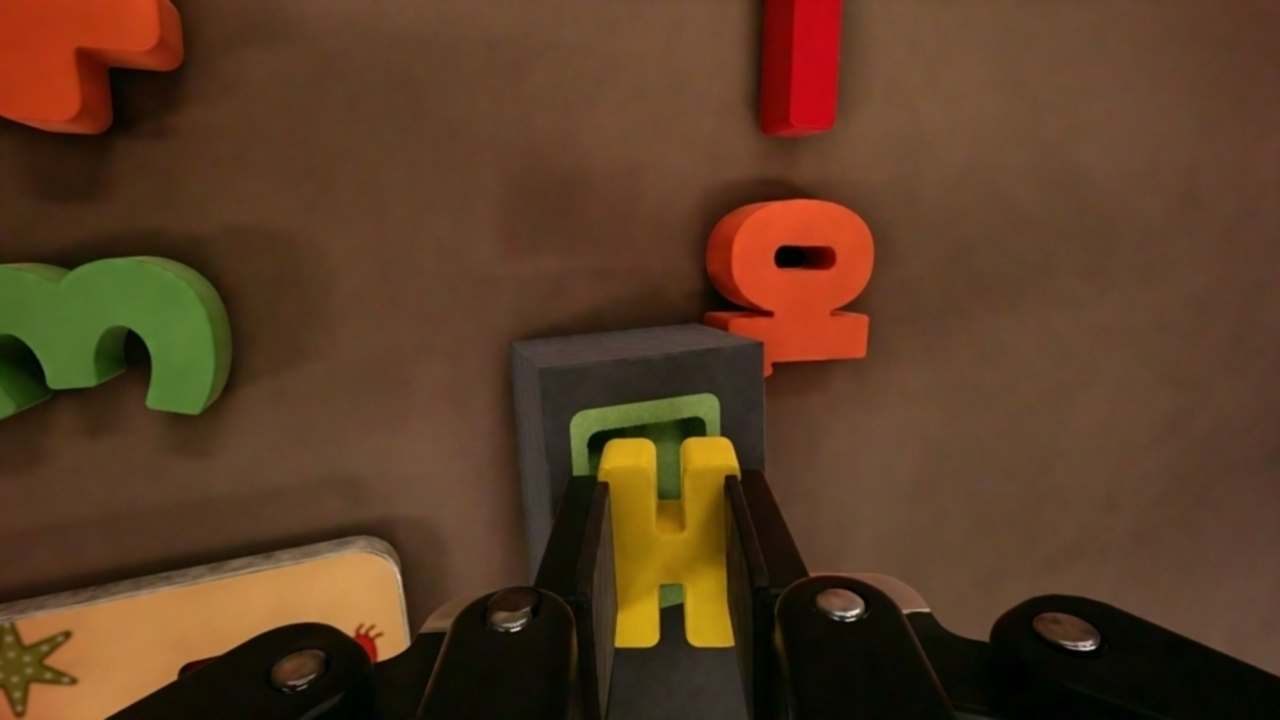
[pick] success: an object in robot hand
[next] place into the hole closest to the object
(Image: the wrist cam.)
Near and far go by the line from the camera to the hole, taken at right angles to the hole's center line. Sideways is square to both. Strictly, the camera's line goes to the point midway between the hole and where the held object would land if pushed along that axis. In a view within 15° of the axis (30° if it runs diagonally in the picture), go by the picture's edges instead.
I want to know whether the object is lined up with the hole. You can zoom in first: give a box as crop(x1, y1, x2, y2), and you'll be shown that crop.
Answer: crop(470, 320, 860, 710)
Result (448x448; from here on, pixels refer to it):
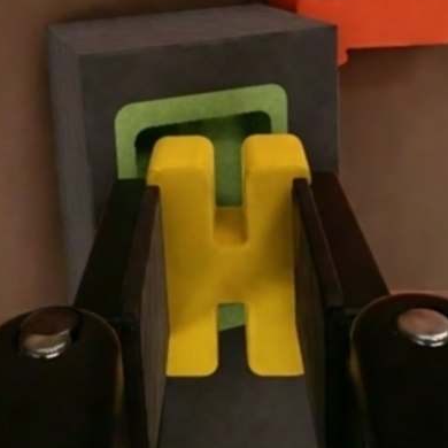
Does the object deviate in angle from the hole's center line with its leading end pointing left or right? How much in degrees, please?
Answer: 18° right
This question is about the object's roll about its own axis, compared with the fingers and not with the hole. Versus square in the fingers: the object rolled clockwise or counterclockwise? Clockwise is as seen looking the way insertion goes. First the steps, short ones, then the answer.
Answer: Across its leading end, its midline runs from (157, 234) to (302, 231)
Square in the fingers, that would run from (158, 235) to (302, 230)
So it's rolled about 2° clockwise
Answer: clockwise
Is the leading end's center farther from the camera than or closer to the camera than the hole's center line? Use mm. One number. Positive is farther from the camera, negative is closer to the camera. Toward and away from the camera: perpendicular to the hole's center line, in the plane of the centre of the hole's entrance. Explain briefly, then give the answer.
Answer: Leading end at (229, 233), hole at (209, 216)
Gap along the axis ≈ 5.9 mm
Pushed straight in, it lands at (215, 218)
Its miss has a component of 5.7 px farther from the camera
Scale that way ≈ 5.39 px/mm
Offset = 5.7 / 5.39 = 1.1 mm
Answer: +1.1
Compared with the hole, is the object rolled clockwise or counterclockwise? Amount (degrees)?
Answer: 1° clockwise
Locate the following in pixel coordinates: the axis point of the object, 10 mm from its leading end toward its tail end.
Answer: (230, 265)
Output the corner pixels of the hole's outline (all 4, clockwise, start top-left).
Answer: (133, 129), (271, 108), (276, 294), (146, 326)
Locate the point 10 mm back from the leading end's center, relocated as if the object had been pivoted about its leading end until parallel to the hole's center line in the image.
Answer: (257, 261)
